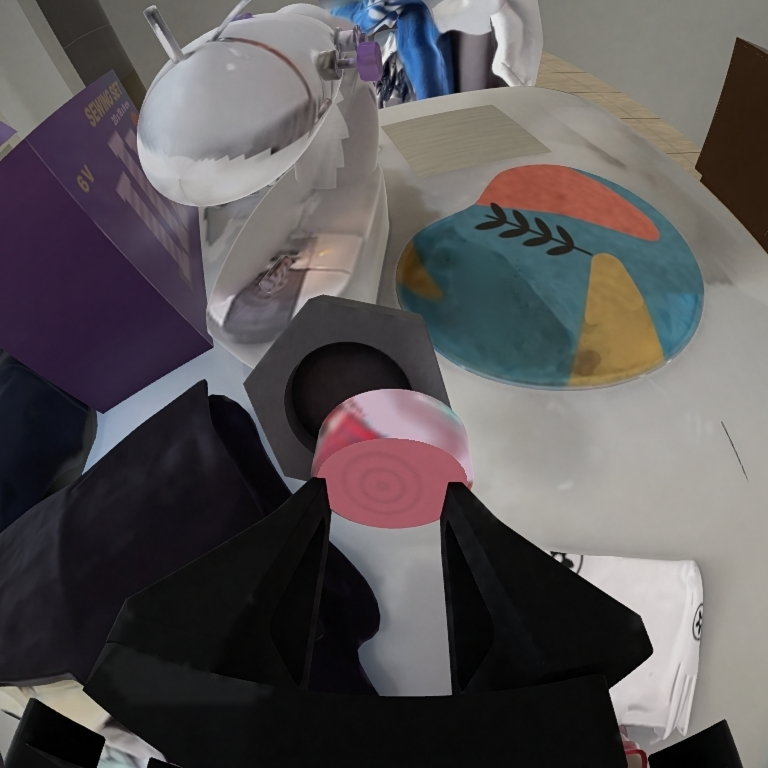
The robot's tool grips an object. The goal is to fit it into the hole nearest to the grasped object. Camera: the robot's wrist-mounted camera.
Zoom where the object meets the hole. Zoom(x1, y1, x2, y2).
zoom(220, 240, 560, 580)
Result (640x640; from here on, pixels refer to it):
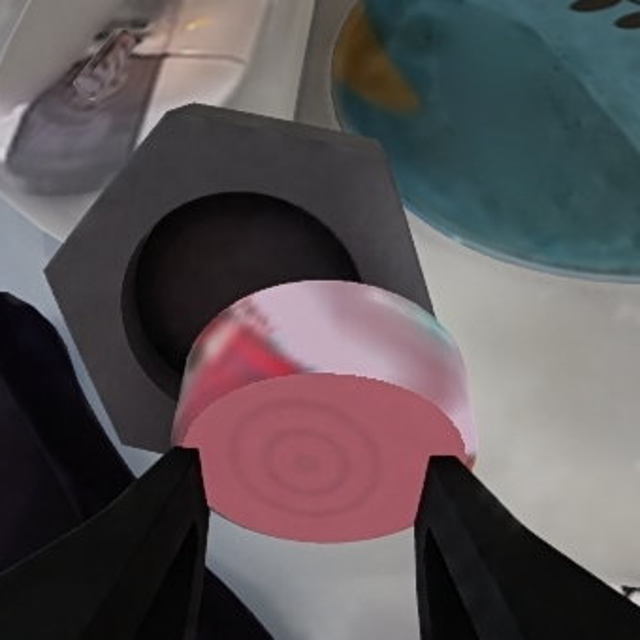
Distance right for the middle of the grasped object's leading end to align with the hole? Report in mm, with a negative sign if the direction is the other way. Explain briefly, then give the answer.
Leading end at (325, 384), hole at (241, 314)
Gap along the axis ≈ 19.4 mm
Pushed straight in, it lands at (326, 340)
Its miss has a component of 88.7 px right
Scale that way ≈ 5.19 px/mm
Offset = 88.7 / 5.19 = 17.1 mm
Answer: -17.1
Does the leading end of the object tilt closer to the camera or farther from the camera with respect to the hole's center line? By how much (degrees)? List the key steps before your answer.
Leading end at (325, 384)
10 mm back along its center line: (324, 430)
If it were straight, that would be at (324, 412)
The difference has a component of 20.0 px farther from the camera
At about 5.57 px/mm, that's 20.0 / 5.57 = 3.6 mm
Its rear end leans asin(3.6 / 10) = 21° that way, so its leading end points closer to the camera
Answer: closer, 21 degrees
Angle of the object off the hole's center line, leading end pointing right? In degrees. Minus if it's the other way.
-4
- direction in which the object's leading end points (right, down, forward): [0.03, -0.62, 0.79]
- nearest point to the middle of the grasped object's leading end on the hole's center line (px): (227, 354)
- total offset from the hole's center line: 17.2 mm
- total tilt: 21 degrees
